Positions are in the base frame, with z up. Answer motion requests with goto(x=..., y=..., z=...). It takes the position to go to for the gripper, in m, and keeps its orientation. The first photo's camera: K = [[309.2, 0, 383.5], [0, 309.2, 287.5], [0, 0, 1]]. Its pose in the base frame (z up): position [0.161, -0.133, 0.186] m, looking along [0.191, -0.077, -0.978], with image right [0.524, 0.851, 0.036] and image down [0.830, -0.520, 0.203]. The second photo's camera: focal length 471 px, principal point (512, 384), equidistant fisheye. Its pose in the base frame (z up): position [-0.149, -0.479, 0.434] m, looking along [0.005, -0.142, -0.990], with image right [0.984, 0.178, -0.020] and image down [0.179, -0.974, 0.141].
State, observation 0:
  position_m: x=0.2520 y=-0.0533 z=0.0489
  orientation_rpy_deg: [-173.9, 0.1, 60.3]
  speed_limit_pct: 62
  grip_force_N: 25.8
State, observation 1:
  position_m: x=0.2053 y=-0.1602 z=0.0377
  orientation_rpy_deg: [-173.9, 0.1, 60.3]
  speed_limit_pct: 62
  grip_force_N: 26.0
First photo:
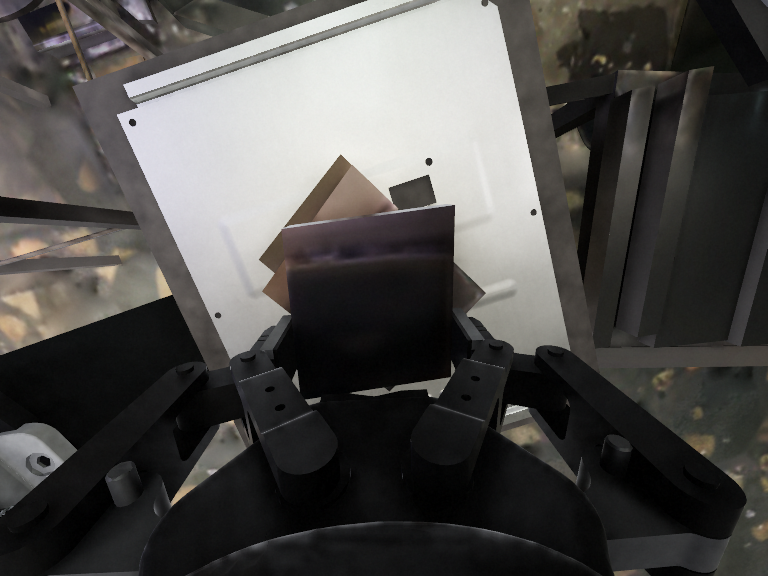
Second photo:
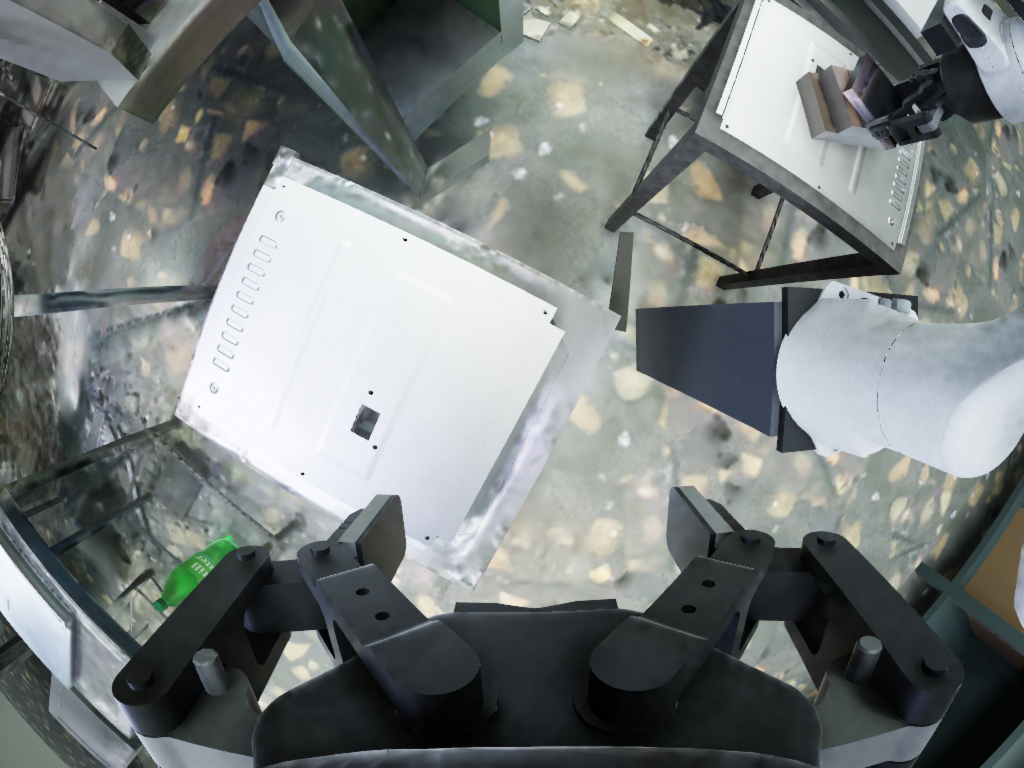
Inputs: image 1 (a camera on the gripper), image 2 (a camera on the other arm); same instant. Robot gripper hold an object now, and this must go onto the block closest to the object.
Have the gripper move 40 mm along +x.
goto(x=0.2453, y=-0.1602, z=0.0377)
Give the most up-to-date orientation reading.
[-173.9, 0.1, 60.3]
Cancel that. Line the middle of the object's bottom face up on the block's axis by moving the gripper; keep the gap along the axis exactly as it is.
goto(x=0.2014, y=-0.1574, z=0.0377)
